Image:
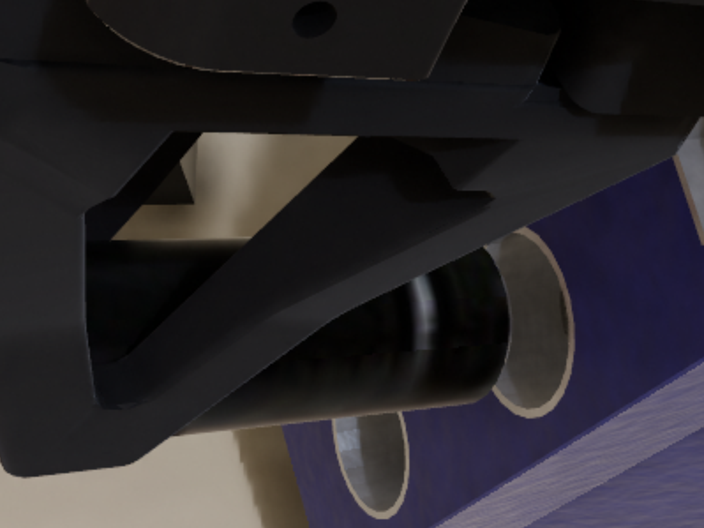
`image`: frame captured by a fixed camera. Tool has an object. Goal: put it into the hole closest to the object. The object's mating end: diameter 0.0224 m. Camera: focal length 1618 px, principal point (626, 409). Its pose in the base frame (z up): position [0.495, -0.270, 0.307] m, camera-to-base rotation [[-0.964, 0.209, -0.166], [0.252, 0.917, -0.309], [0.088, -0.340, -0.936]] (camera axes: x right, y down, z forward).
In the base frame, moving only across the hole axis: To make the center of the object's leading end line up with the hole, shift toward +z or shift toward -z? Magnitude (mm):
-z, 1.3 mm
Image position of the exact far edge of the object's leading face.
(422, 324)
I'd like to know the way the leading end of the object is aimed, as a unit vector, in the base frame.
[-0.86, -0.09, -0.50]
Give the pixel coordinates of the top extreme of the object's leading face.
(460, 233)
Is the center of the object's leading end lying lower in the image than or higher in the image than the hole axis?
higher
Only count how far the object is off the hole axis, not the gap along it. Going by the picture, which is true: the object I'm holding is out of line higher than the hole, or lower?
higher
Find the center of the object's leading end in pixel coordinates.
(468, 318)
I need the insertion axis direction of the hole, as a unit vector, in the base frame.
[-0.90, -0.11, -0.41]
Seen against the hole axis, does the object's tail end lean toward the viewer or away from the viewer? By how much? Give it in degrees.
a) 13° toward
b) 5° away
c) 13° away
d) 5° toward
d
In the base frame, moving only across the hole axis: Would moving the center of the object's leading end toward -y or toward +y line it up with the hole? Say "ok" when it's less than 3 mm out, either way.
ok
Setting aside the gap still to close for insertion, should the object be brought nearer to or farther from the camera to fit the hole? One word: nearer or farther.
farther
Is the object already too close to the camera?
Yes
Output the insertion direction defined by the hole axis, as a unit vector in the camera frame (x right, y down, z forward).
[0.81, -0.15, 0.57]
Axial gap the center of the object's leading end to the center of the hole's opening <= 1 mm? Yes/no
no
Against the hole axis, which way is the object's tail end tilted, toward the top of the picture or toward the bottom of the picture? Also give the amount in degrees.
up, 3°
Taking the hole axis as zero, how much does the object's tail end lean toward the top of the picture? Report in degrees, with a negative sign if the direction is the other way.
3
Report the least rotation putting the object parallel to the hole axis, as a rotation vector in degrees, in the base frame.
[-1, 6, 1]
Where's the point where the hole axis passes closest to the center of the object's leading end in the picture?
(466, 328)
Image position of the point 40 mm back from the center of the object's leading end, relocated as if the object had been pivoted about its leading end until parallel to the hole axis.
(172, 358)
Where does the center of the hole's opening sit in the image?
(518, 321)
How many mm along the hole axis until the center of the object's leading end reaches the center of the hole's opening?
8.1 mm
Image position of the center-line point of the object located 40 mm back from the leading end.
(182, 338)
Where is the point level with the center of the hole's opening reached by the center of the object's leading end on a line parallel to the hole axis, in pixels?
(521, 310)
